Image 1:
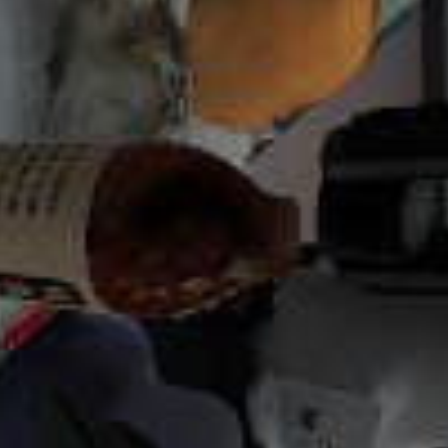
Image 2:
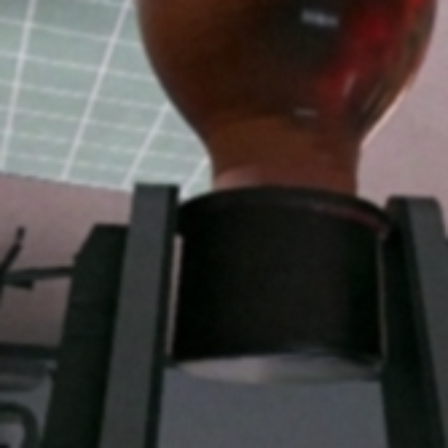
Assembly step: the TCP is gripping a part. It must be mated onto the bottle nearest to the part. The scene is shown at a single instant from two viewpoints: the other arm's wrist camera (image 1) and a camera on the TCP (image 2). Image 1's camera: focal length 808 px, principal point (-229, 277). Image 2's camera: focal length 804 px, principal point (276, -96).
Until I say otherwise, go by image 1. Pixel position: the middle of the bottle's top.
(286, 237)
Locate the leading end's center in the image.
(336, 205)
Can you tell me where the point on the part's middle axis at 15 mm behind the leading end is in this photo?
(394, 208)
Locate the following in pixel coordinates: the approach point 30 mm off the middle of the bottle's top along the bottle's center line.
(402, 245)
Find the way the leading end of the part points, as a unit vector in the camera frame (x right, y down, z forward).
[-0.60, -0.12, 0.79]
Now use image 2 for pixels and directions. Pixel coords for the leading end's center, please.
(281, 218)
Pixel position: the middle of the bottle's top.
(284, 190)
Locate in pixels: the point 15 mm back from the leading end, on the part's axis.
(278, 325)
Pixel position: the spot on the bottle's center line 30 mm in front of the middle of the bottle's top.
(282, 383)
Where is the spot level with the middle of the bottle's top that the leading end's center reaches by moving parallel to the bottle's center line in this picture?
(281, 158)
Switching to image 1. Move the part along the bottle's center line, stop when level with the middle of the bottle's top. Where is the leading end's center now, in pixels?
(301, 204)
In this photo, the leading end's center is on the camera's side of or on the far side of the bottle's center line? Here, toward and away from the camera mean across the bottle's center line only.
Far side
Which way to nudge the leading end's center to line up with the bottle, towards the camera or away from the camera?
Towards
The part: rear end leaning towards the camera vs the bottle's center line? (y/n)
Yes
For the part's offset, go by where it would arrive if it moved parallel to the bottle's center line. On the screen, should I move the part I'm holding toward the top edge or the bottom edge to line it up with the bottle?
bottom
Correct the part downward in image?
Yes
